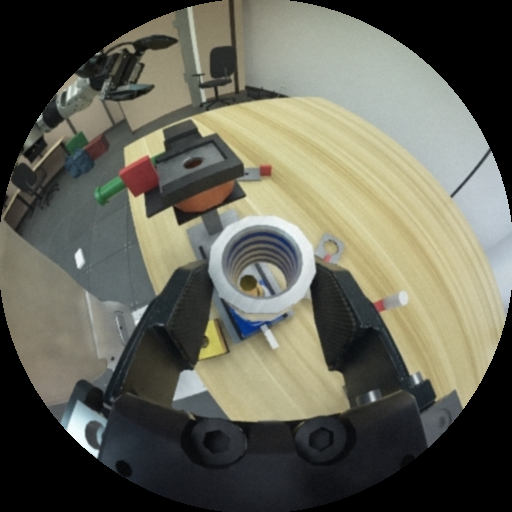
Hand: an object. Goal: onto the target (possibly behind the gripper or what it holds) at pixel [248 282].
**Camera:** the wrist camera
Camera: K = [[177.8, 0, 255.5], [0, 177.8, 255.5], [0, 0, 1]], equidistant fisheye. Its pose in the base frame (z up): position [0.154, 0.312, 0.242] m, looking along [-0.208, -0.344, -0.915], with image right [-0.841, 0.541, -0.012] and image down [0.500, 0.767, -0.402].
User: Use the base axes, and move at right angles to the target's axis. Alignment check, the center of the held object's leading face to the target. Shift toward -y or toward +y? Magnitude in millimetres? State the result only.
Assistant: 7.3 mm -y

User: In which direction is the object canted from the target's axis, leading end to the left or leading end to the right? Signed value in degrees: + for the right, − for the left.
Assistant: +1

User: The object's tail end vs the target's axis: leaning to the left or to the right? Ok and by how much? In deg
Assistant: 1 degree left

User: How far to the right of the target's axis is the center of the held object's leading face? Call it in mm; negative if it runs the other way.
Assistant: +9.1

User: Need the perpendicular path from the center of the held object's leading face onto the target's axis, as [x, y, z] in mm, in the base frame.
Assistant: [6.1, -7.3, 0.0]

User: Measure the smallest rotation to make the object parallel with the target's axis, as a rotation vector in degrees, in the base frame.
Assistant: [-1, 0, 0]

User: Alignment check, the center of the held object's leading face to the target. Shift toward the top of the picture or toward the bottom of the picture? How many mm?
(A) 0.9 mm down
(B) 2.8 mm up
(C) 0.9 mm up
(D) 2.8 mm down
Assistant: B

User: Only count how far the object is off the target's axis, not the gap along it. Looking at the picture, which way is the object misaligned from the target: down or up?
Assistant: Down

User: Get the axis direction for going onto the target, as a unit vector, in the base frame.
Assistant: [0.00, 0.00, -1.00]
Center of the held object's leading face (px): (261, 285)
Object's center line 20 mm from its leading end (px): (262, 276)
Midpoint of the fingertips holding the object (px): (261, 262)

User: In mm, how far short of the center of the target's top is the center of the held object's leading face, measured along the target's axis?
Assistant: Can't tell exactly at this size: roughly 0 to 9 mm. A closer look would help.
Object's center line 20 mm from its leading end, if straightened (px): (262, 276)
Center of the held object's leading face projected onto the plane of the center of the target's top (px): (261, 286)
